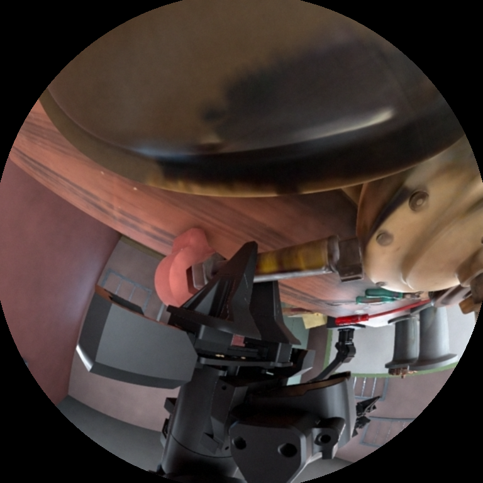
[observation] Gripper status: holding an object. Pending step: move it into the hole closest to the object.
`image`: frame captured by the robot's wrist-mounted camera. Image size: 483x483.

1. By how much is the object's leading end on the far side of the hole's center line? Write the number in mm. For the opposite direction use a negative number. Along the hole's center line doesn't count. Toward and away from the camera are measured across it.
2.7
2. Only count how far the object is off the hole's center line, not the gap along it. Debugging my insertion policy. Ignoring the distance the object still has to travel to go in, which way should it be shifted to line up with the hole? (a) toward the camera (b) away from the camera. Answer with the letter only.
a
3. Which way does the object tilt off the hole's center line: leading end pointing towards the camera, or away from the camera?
Towards
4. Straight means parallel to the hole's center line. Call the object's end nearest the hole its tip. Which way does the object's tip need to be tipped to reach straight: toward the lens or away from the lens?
Away from the lens, by 4°.
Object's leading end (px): (207, 275)
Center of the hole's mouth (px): (203, 279)
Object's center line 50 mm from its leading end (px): (244, 269)
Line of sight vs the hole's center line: 33°
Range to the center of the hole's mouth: 18.2 cm
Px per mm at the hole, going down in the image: 0.9
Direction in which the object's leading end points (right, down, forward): [-0.76, 0.22, 0.61]
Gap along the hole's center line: 4.0 mm
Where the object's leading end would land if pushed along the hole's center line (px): (204, 275)
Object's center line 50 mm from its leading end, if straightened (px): (241, 269)
